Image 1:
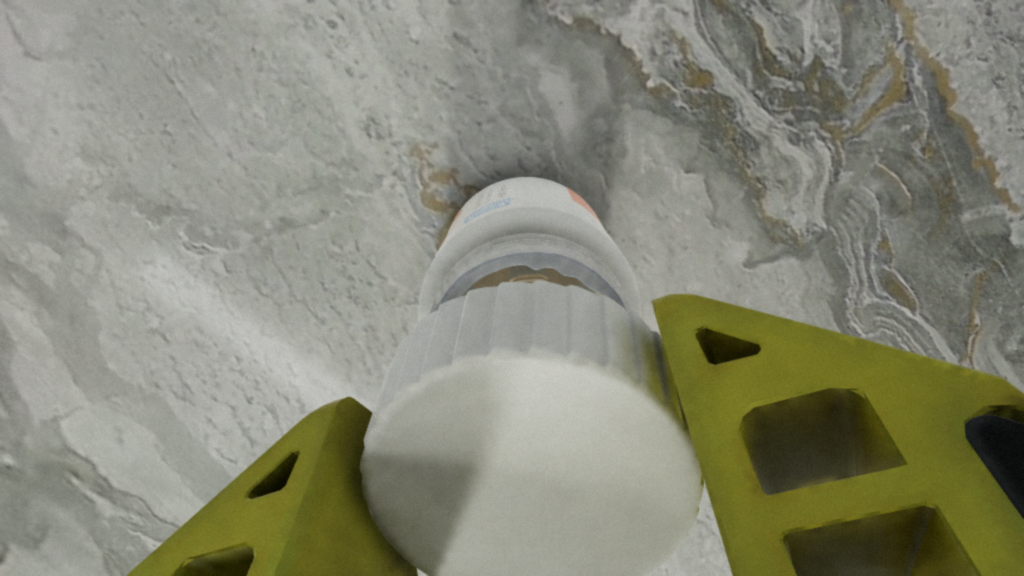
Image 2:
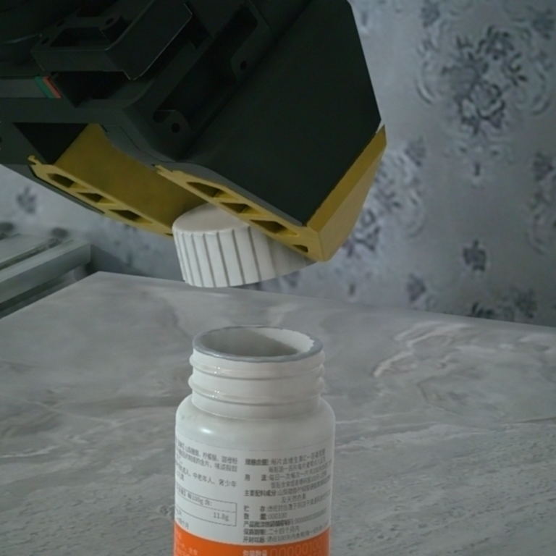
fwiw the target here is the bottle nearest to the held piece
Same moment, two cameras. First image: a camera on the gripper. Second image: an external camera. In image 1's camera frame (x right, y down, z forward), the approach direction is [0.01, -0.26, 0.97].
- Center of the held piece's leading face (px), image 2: (259, 261)
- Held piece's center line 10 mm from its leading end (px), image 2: (250, 226)
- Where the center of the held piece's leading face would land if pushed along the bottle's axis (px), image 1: (530, 357)
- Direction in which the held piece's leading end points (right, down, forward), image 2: [0.22, 0.94, 0.25]
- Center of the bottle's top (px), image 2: (257, 341)
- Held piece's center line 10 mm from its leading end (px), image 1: (530, 464)
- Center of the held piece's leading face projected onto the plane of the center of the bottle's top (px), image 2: (256, 341)
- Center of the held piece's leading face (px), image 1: (533, 413)
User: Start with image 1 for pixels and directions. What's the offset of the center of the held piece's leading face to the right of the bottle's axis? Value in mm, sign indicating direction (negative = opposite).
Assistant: -0.1
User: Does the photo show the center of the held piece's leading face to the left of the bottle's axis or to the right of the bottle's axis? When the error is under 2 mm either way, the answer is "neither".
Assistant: neither
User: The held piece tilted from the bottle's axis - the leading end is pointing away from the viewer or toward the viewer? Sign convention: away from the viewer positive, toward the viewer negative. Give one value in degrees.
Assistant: -14
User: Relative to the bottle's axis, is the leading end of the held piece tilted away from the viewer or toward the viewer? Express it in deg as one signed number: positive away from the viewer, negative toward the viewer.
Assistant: -14
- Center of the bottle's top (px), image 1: (531, 356)
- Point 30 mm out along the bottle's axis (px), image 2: (260, 232)
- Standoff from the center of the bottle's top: 22.1 mm
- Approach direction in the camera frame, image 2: [-0.03, 0.97, 0.23]
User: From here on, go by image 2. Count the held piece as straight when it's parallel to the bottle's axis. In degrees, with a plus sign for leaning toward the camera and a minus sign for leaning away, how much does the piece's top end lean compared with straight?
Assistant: +2°
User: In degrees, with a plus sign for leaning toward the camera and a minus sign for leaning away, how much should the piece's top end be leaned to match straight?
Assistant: -2°
